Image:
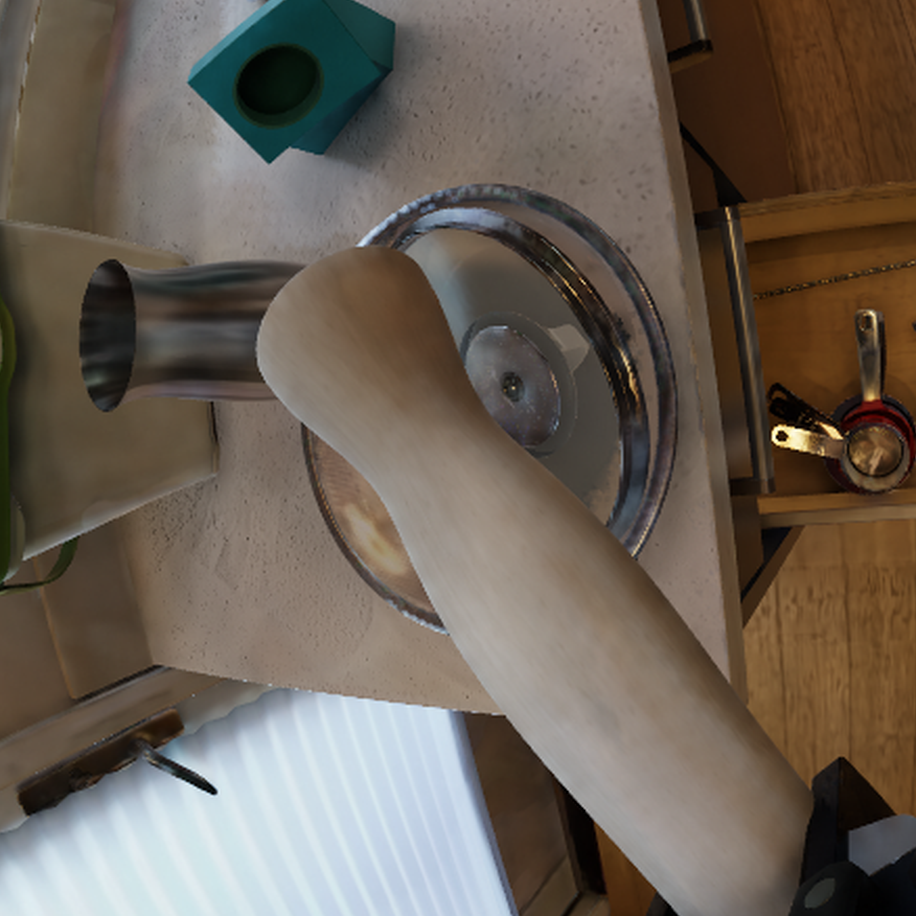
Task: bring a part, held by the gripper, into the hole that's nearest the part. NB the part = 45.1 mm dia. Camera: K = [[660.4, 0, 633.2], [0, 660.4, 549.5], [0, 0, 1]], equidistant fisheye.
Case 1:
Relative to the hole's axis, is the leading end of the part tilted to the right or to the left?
Left
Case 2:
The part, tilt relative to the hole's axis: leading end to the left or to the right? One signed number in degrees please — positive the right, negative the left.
-11
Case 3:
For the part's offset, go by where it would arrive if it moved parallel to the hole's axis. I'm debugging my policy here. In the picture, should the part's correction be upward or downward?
Downward
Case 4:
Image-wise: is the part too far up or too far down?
Too far up
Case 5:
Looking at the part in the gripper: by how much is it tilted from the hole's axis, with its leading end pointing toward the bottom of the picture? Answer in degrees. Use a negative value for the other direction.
-11
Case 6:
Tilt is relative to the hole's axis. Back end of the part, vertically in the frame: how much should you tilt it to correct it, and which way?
11°, up
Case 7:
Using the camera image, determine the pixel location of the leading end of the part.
(339, 319)
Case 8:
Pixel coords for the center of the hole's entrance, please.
(278, 86)
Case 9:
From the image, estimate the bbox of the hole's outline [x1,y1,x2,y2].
[236, 46, 320, 125]
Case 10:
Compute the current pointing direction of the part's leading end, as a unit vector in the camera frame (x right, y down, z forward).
[-0.62, -0.76, 0.21]
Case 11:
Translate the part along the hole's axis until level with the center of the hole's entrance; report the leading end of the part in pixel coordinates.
(280, 81)
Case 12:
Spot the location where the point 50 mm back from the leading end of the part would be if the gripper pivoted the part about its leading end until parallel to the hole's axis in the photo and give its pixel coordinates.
(385, 462)
